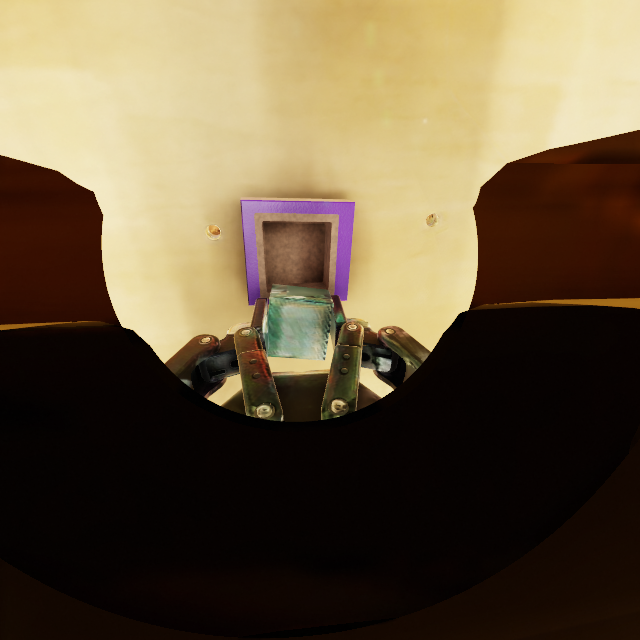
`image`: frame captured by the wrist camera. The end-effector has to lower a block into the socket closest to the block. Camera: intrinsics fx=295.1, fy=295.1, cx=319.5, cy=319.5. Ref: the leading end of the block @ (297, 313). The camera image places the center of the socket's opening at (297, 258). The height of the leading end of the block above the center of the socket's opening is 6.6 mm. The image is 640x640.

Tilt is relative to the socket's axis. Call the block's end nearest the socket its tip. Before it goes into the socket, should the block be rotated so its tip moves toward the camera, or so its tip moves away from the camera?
It should be rotated so its tip moves toward the camera.
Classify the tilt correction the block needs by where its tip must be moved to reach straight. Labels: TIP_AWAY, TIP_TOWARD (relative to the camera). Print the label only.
TIP_TOWARD
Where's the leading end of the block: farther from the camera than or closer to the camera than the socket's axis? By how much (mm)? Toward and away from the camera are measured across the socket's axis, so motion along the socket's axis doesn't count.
Farther, 34.2 mm
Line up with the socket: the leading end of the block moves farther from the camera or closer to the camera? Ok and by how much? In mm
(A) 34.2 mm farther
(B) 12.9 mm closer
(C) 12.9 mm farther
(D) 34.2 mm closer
D
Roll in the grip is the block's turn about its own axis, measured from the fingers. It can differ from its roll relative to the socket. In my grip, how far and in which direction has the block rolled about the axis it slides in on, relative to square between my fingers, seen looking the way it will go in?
8° clockwise
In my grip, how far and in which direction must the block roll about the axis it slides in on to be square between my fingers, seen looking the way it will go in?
8° counterclockwise
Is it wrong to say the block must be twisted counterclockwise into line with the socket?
No
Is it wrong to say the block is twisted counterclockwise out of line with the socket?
Yes
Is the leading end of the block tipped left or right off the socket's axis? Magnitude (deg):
Right, 7°
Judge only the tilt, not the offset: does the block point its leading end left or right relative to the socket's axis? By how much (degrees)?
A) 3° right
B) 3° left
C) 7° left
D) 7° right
D
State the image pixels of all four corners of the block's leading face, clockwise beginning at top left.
(272, 283), (328, 288), (321, 341), (268, 337)
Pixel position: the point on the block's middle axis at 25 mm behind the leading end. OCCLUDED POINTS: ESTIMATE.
(298, 329)
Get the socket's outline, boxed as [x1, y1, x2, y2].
[262, 221, 331, 292]
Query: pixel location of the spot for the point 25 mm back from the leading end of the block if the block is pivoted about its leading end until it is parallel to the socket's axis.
(303, 330)
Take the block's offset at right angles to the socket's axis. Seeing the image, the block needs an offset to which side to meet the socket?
The right
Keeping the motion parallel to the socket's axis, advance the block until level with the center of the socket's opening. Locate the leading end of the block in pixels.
(296, 309)
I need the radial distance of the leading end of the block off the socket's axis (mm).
37.0 mm
